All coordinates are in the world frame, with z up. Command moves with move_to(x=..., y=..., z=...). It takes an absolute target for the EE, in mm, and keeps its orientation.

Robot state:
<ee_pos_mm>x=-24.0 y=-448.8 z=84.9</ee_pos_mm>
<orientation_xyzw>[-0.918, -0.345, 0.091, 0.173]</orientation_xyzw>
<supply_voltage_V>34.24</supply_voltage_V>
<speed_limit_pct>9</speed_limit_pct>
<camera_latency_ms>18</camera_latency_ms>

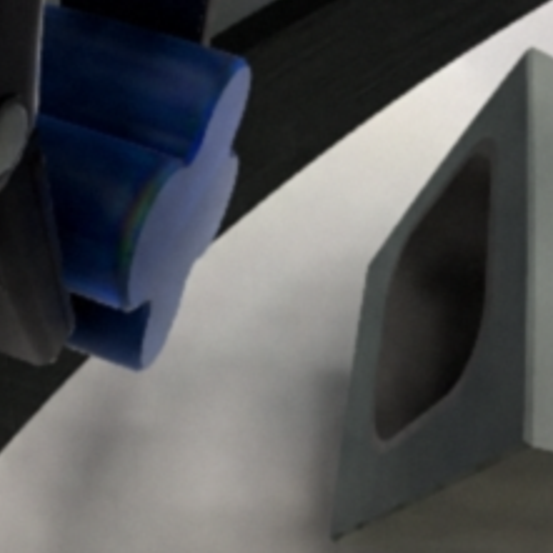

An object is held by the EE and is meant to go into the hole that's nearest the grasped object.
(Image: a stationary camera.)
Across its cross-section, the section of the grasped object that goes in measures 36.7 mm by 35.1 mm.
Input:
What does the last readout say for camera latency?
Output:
18 ms

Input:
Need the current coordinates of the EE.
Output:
x=-24.0 y=-448.8 z=84.9
